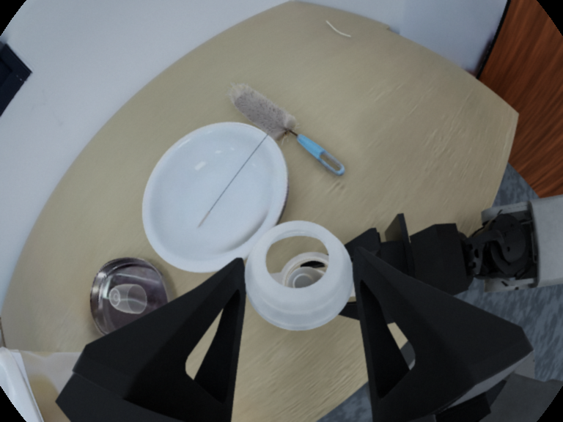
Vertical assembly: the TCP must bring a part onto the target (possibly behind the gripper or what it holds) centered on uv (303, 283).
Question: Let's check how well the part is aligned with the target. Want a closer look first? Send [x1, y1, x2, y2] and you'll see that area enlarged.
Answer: [210, 190, 390, 370]
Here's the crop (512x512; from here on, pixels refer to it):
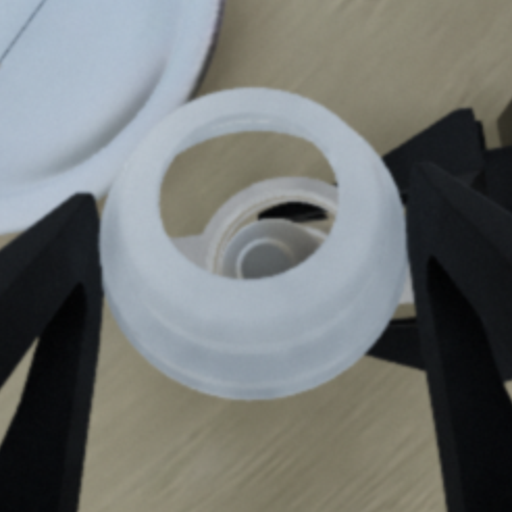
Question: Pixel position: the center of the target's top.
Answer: (265, 267)
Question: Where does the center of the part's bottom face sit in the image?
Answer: (253, 248)
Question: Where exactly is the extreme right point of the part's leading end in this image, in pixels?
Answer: (405, 245)
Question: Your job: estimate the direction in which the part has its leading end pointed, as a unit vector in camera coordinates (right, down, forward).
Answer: [0.10, 0.59, 0.80]
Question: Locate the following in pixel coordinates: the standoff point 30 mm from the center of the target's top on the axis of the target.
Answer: (250, 260)
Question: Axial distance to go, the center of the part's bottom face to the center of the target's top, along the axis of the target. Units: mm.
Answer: Can't tell exactly when looking along the axis: roughly 16 to 30 mm. A look from the side would settle it.
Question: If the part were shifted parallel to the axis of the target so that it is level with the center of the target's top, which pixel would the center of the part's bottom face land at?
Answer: (263, 255)
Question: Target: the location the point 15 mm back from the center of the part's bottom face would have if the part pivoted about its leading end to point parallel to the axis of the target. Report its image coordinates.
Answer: (243, 242)
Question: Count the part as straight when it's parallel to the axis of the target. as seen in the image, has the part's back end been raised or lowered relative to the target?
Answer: it's been raised.
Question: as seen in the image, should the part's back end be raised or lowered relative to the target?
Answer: it should be lowered.
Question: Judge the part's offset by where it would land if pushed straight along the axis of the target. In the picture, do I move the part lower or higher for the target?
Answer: Move it lower in the picture.
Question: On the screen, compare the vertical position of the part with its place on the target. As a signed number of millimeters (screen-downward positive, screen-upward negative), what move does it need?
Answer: +2.4 mm
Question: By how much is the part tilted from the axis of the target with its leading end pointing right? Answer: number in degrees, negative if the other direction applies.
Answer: -3.8
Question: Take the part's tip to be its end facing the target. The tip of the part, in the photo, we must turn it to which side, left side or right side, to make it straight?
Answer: right
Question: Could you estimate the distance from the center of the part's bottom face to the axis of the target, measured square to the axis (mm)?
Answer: 2.5
